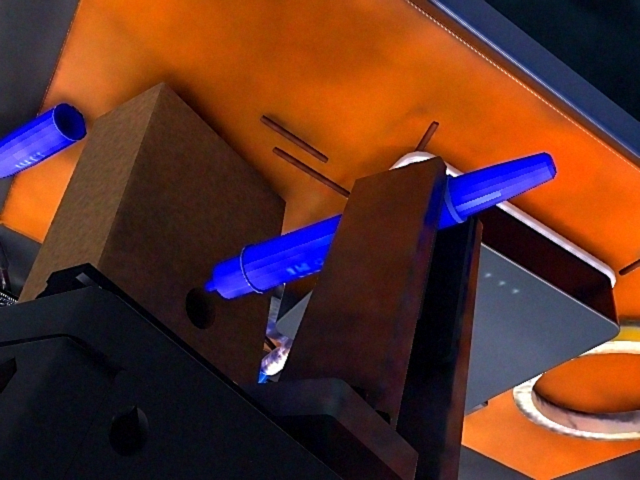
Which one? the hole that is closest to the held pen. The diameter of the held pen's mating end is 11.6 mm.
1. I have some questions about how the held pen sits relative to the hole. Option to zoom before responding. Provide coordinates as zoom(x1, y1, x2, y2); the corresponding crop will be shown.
zoom(110, 200, 290, 380)
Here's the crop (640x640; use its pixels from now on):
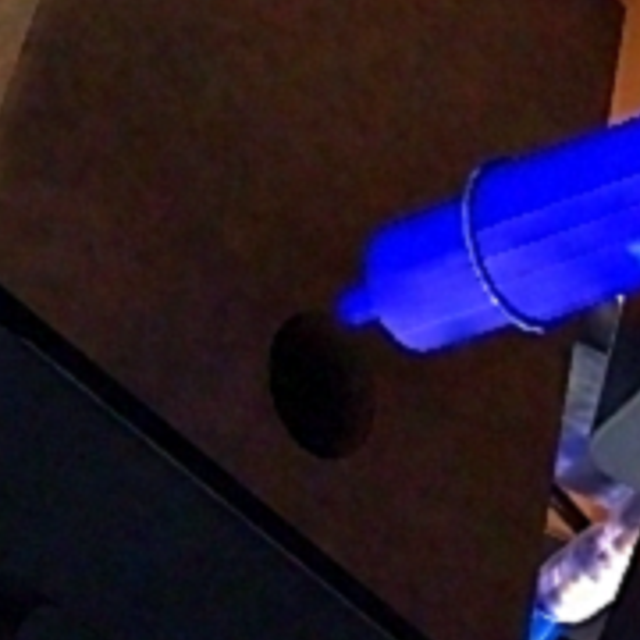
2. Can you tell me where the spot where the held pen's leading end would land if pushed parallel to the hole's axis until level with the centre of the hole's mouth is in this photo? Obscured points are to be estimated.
(281, 331)
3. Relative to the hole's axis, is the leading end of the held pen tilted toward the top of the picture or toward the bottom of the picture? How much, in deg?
Down, 1 degree
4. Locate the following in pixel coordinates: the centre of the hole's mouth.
(323, 384)
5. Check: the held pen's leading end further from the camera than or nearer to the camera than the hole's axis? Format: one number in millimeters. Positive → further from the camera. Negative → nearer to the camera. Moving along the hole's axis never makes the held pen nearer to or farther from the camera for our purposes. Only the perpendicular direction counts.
-3.4
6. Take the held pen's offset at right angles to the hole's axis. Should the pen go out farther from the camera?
Yes
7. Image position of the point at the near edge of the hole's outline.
(272, 401)
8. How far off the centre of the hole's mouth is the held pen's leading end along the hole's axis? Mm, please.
7.4 mm
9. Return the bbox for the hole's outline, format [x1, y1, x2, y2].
[269, 310, 375, 459]
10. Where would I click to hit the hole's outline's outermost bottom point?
(345, 458)
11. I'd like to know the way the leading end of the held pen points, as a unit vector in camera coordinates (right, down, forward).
[-0.83, 0.30, 0.47]
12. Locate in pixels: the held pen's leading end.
(342, 311)
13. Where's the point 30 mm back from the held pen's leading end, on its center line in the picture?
(611, 217)
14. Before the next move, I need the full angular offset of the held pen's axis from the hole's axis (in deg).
2 degrees
